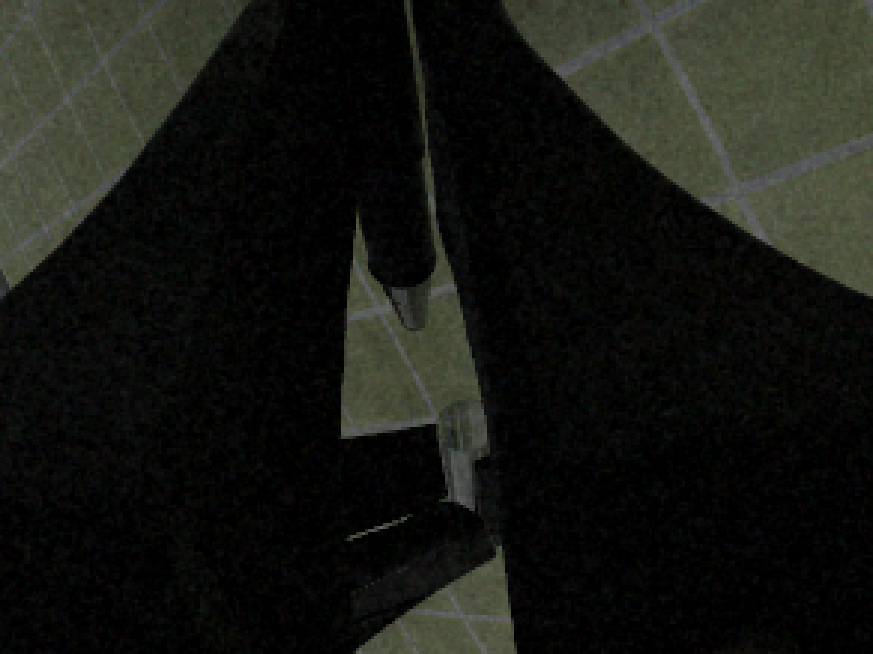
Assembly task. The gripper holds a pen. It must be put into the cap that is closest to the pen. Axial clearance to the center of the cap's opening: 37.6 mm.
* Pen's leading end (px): (414, 322)
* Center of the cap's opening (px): (467, 424)
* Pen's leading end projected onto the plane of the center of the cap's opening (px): (435, 440)
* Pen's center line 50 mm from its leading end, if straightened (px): (370, 64)
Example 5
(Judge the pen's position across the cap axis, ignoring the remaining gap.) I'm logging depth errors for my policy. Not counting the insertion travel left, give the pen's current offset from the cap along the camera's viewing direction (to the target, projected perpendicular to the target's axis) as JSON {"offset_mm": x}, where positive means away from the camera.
{"offset_mm": -1.9}
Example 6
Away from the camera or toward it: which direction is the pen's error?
Toward the camera.
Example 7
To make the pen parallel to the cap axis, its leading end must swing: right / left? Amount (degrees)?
0 degrees
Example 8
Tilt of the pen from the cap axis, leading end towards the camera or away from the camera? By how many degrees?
0 degrees
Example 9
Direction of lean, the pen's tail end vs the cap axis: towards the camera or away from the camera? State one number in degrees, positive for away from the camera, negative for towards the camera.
0
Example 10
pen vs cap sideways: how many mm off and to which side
5.4 mm, left
